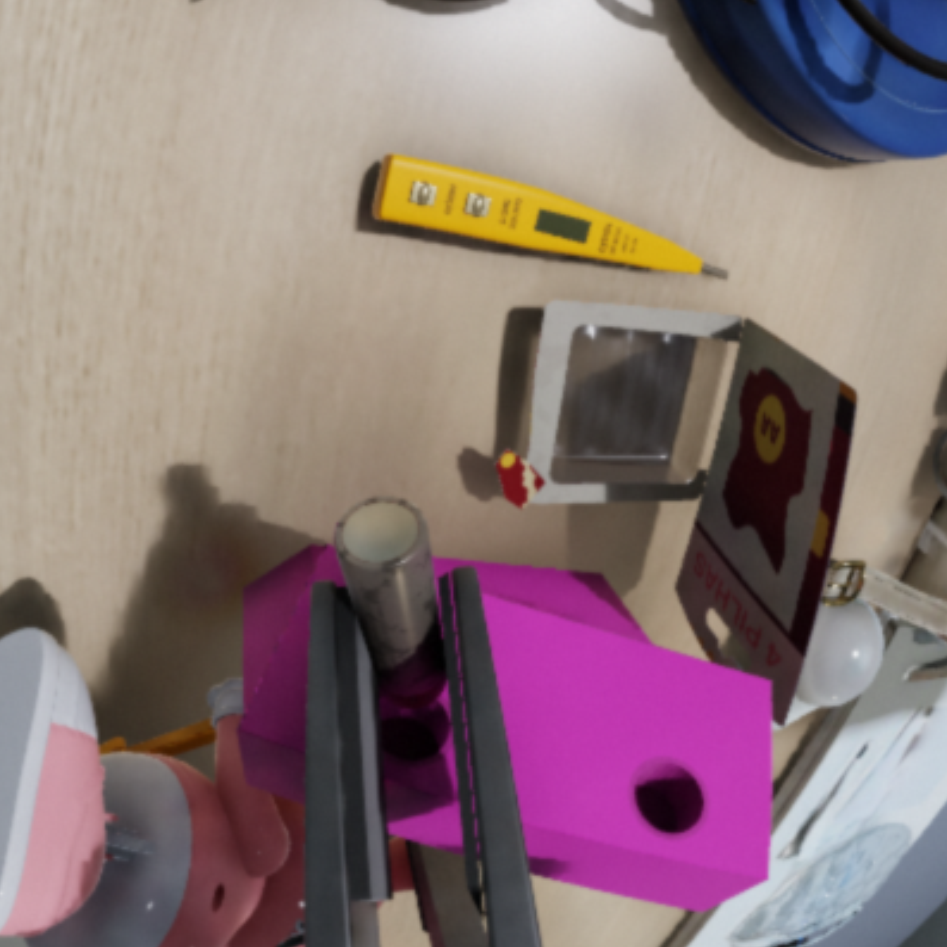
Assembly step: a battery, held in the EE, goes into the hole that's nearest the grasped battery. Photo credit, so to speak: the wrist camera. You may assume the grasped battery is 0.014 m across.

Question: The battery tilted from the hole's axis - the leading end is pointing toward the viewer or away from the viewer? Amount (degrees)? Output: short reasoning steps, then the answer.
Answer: Leading end at (413, 680)
50 mm back along its center line: (379, 531)
If it were straight, that would be at (460, 515)
The difference has a component of 31.0 px toward the viewer
At about 4.98 px/mm, that's 31.0 / 4.98 = 6.2 mm
Its tail end leans asin(6.2 / 50) = 7° that way, so its leading end points away from the viewer
Answer: 7 degrees away
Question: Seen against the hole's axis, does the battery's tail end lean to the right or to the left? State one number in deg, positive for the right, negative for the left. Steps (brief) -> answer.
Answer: Leading end at (413, 680)
50 mm back along its center line: (379, 531)
If it were straight, that would be at (460, 515)
The difference has a component of 71.3 px to the left
At about 6.78 px/mm, that's 71.3 / 6.78 = 10.5 mm
Its tail end leans asin(10.5 / 50) = 12° that way, so its leading end points to the right
Answer: -12
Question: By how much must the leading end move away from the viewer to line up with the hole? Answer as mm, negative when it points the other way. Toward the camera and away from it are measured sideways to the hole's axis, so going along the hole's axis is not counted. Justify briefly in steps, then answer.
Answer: Leading end at (413, 680), hole at (410, 723)
Gap along the axis ≈ 10.6 mm
Pushed straight in, it lands at (406, 704)
Its miss has a component of 17.4 px away from the viewer
Scale that way ≈ 4.08 px/mm
Offset = 17.4 / 4.08 = 4.3 mm
Answer: -4.3
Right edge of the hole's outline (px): (449, 735)
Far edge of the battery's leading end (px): (421, 652)
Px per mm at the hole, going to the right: 4.7
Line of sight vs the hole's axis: 27 degrees
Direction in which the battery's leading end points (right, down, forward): [0.09, 0.59, 0.80]
